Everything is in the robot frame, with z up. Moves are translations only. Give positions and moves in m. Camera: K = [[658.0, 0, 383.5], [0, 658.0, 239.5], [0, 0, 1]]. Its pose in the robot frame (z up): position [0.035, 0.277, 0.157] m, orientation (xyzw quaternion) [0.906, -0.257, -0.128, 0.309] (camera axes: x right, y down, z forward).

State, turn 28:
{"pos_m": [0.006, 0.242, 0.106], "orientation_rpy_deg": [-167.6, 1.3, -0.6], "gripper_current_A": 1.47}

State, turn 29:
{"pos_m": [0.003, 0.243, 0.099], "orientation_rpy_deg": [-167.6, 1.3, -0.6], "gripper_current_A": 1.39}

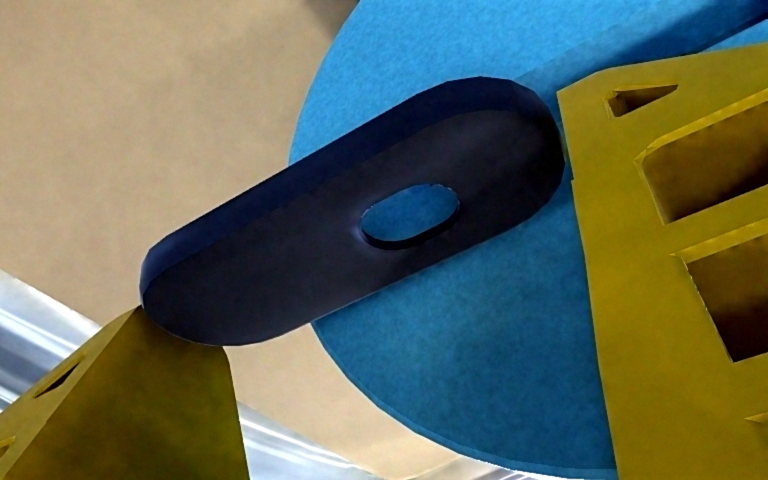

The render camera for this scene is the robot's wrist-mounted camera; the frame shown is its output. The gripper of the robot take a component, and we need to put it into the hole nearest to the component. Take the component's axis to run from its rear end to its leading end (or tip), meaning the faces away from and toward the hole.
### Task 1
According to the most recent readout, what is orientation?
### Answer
[-167.6, 1.3, -0.6]
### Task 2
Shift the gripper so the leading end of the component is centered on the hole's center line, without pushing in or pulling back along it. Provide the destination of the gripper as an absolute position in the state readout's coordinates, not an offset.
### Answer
[0.030, 0.251, 0.078]
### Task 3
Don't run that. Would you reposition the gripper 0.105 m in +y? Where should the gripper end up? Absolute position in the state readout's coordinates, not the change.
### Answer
[0.003, 0.348, 0.099]
